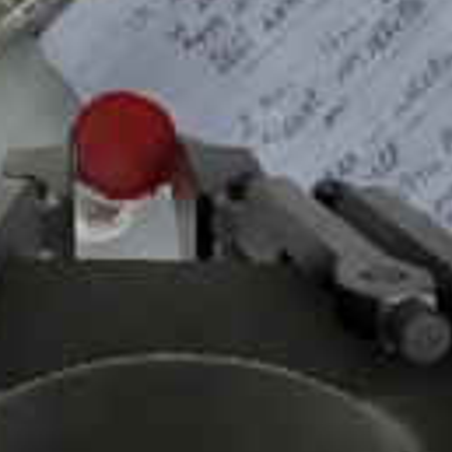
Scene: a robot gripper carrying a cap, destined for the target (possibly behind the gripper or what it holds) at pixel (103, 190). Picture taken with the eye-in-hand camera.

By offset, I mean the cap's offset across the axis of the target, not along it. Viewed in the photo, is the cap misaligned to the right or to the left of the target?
Right
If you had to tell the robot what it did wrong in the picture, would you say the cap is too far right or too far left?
I'd say it's too far right.
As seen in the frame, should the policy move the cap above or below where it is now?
Below
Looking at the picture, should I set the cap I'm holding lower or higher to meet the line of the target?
lower
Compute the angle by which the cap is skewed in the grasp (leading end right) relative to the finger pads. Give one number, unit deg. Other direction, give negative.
+0.7
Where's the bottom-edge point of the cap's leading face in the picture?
(122, 206)
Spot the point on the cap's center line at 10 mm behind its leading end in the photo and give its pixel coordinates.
(122, 146)
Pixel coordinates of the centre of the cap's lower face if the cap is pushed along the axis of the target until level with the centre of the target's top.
(110, 158)
